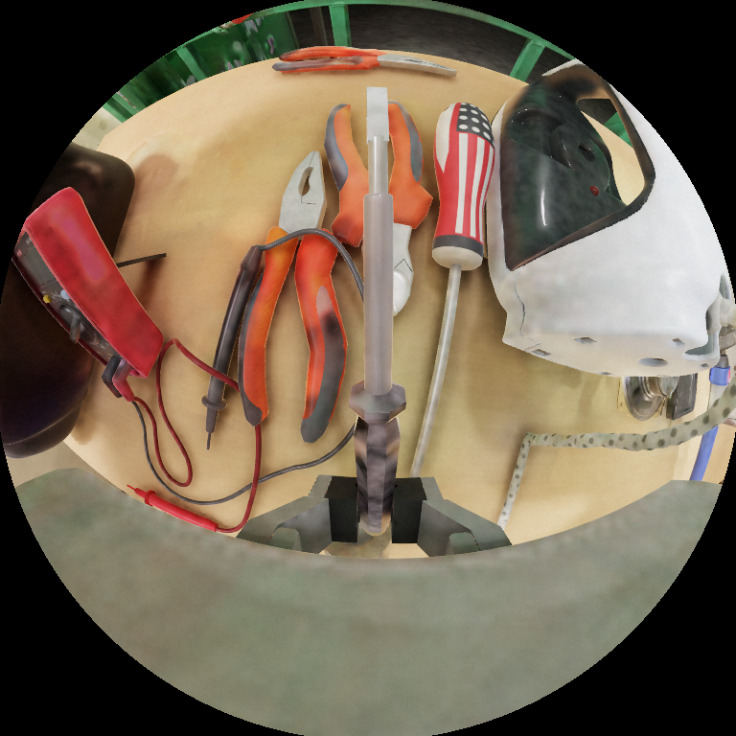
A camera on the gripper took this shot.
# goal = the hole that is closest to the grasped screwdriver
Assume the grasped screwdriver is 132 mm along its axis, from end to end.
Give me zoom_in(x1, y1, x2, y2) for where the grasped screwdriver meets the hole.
zoom_in(310, 480, 460, 630)
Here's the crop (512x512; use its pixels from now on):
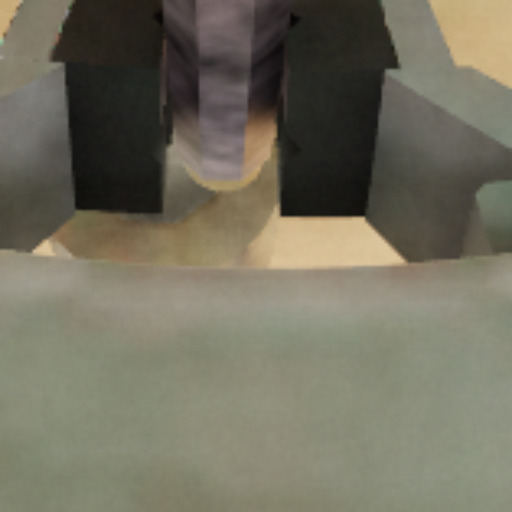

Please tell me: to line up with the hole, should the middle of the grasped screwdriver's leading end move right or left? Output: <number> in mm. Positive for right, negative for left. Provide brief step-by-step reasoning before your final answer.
Leading end at (223, 158), hole at (155, 167)
Gap along the axis ≈ 4.6 mm
Pushed straight in, it lands at (223, 172)
Its miss has a component of 67.0 px right
Scale that way ≈ 7.78 px/mm
Offset = 67.0 / 7.78 = 8.6 mm
Answer: -8.6

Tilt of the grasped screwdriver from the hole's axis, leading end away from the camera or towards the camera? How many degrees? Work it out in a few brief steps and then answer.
If it were straight, the grasped screwdriver would be seen about 26° from end-on
It's seen about 22° from end-on
Its tail end leans 26 - 22 = 4° towards the camera, so its leading end points away from the camera
Answer: away, 4°

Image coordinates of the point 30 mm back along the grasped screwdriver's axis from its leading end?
(226, 46)

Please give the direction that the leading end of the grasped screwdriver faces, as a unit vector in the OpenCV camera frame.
[0.01, 0.84, 0.54]

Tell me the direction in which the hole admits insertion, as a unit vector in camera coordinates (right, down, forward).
[0.01, 0.88, 0.48]
